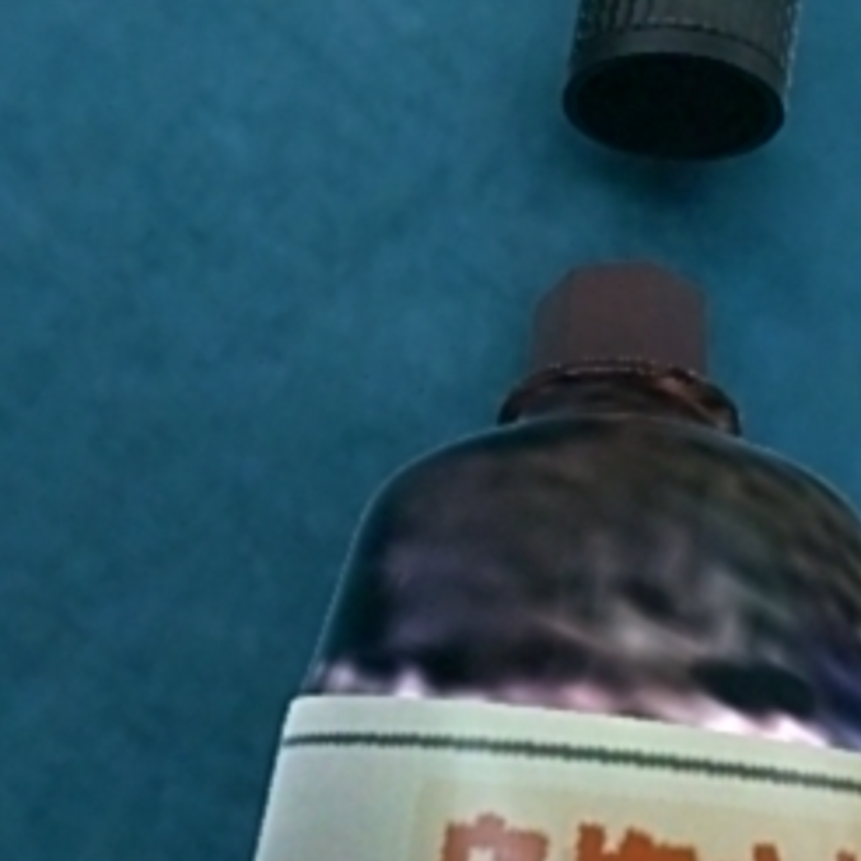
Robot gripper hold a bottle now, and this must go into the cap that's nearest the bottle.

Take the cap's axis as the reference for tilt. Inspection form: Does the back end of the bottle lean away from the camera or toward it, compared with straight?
The back end leans 27° toward the camera.
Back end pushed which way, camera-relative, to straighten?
Away from the camera.
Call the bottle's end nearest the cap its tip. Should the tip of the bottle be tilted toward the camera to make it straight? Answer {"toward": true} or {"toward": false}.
{"toward": true}
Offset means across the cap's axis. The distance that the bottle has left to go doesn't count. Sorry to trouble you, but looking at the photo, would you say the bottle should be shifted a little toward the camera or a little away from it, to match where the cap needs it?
toward
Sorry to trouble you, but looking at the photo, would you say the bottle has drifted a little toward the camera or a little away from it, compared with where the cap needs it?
away
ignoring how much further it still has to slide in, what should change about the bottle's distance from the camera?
make it closer
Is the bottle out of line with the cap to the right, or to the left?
left
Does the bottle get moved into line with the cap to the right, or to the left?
right
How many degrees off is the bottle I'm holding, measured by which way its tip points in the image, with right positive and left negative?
-5°
